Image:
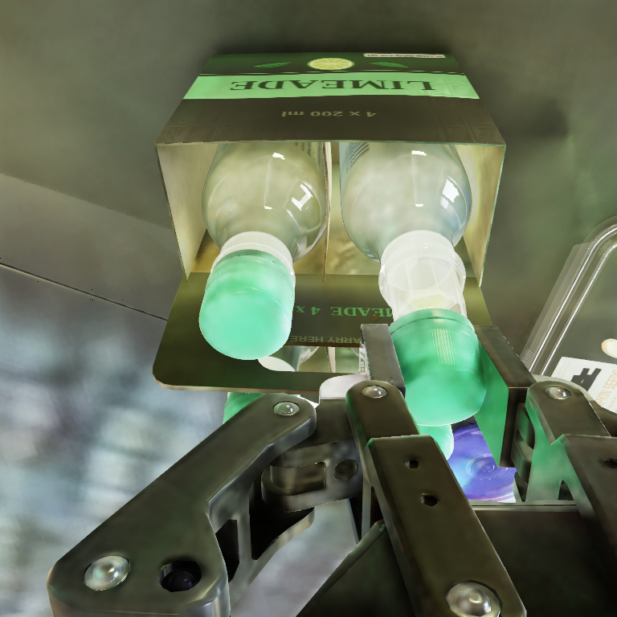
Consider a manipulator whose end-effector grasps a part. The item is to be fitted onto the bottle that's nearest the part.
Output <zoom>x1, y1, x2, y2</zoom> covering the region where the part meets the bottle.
<zoom>330, 260, 540, 470</zoom>
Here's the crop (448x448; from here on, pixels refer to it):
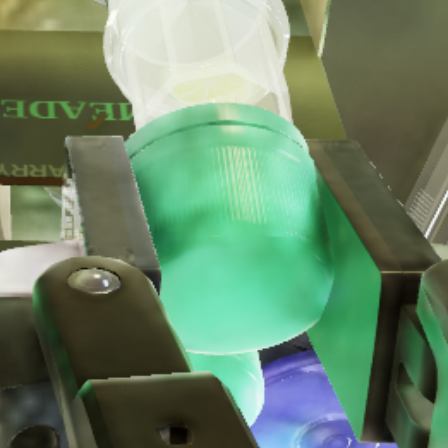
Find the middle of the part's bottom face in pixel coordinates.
(209, 168)
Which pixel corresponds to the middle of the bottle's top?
(214, 128)
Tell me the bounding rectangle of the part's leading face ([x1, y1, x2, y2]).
[112, 101, 309, 228]
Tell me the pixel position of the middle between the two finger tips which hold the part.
(203, 204)
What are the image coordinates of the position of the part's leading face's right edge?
(308, 151)
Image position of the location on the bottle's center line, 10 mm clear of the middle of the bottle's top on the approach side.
(225, 179)
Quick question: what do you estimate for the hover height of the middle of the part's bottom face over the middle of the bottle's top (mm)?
2.1
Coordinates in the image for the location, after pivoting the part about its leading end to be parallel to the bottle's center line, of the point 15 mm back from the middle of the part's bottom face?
(226, 248)
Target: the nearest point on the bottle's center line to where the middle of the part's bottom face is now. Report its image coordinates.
(216, 139)
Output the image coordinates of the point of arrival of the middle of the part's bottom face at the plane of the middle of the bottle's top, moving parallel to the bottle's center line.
(207, 158)
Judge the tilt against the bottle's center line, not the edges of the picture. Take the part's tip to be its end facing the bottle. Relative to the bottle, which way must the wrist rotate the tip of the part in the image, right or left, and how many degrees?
Left, 2 degrees
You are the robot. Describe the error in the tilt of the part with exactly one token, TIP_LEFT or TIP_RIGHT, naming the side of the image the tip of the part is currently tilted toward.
TIP_RIGHT
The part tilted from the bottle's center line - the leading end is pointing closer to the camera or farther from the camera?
Closer
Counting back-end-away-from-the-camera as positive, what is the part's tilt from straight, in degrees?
9 degrees
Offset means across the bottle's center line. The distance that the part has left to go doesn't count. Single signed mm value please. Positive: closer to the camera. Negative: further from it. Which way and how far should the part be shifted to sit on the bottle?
4.6
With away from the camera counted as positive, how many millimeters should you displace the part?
-4.6 mm
